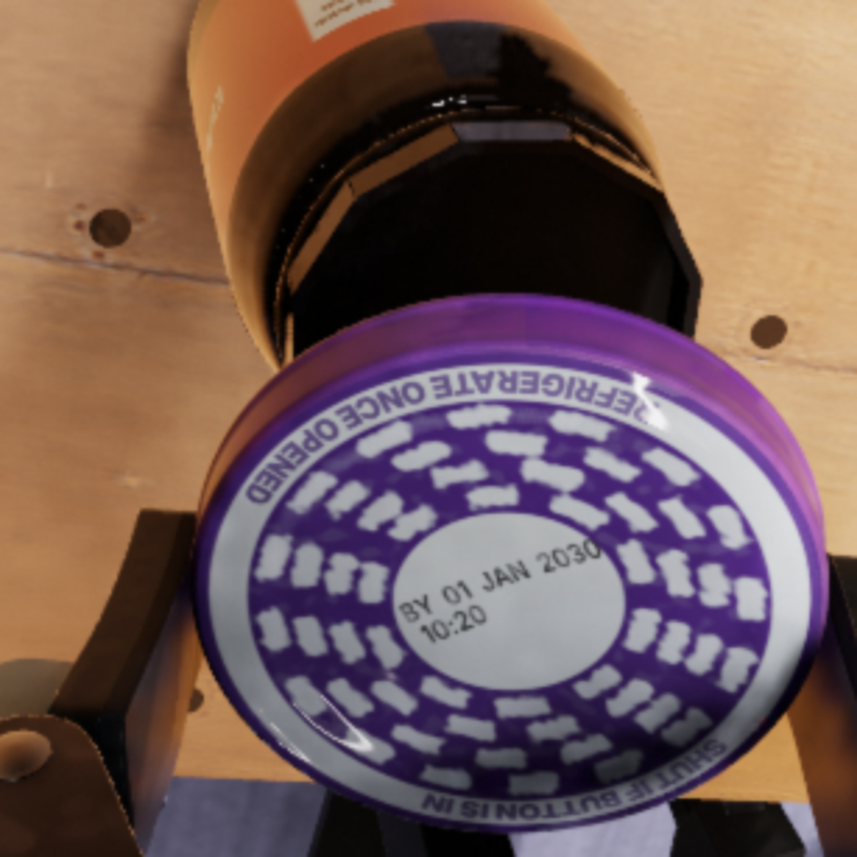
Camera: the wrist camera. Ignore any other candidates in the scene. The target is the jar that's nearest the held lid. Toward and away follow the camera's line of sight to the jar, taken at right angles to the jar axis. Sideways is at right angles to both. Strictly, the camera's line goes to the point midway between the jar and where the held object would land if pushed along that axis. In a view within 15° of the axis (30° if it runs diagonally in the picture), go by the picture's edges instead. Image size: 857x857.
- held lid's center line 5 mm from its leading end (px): (508, 592)
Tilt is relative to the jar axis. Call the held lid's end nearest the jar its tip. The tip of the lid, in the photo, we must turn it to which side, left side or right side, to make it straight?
left
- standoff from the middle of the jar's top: 58.7 mm
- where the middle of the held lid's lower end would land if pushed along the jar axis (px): (409, 316)
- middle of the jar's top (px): (501, 337)
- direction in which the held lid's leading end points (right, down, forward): [0.02, -0.54, 0.84]
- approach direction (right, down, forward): [-0.23, -0.48, 0.85]
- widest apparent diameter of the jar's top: 420 px
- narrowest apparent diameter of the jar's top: 359 px
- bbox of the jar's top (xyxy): [291, 139, 699, 514]
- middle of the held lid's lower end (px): (509, 561)
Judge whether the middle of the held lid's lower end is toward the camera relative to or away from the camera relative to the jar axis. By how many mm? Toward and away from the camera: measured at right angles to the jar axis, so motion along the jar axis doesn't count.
9.3 mm toward
